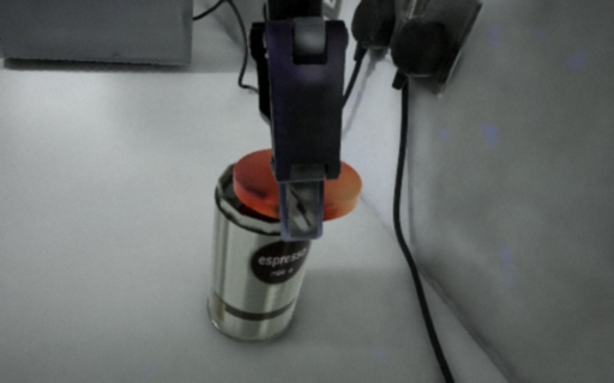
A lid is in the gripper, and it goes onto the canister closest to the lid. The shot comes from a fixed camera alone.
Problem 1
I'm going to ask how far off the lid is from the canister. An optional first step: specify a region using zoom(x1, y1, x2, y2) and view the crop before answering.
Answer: zoom(190, 90, 430, 330)
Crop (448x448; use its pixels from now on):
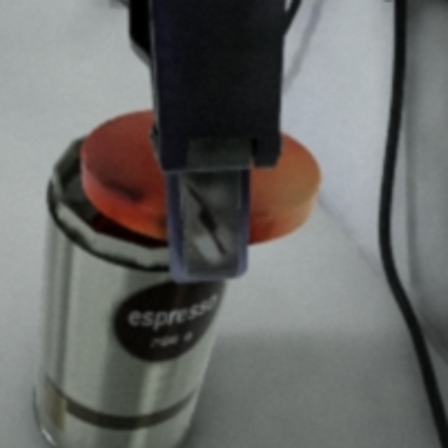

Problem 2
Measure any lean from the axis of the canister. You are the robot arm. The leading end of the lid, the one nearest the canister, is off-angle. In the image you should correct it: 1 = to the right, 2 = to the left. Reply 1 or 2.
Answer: 2

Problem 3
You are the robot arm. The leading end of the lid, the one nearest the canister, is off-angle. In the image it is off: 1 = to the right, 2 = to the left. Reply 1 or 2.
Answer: 1

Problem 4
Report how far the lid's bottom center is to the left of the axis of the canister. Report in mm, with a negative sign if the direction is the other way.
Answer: -15

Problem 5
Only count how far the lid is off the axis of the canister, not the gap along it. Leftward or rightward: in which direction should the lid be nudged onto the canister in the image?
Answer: Leftward

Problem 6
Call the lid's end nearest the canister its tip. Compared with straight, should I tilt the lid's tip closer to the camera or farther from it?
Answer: Farther from the camera.

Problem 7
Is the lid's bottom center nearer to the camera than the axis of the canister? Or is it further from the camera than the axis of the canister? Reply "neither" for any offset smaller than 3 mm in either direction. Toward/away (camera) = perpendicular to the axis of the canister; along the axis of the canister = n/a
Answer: Nearer

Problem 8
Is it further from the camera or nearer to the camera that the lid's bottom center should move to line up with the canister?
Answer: Further
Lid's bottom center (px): (199, 182)
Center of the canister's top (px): (154, 180)
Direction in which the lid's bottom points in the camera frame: [-0.12, 0.87, 0.47]
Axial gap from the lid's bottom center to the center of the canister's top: 12 mm
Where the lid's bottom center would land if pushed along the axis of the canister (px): (193, 210)
